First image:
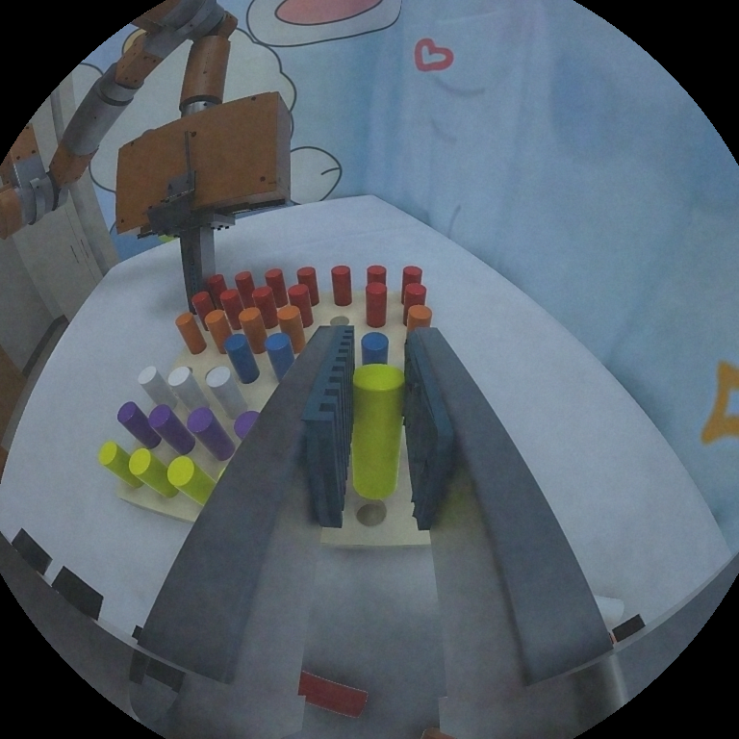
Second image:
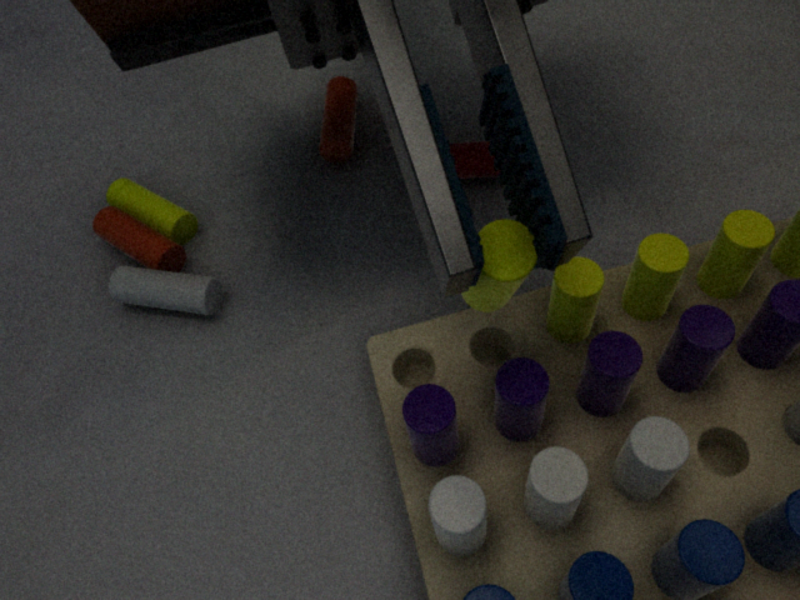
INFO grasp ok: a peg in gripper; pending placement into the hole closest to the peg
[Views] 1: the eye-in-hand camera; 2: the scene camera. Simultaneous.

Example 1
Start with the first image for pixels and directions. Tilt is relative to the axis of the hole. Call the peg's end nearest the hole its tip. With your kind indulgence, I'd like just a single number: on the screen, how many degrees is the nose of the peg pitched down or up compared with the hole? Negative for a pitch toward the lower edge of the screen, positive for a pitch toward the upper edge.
-21°
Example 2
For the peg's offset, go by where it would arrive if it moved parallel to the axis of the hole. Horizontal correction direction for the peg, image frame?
left
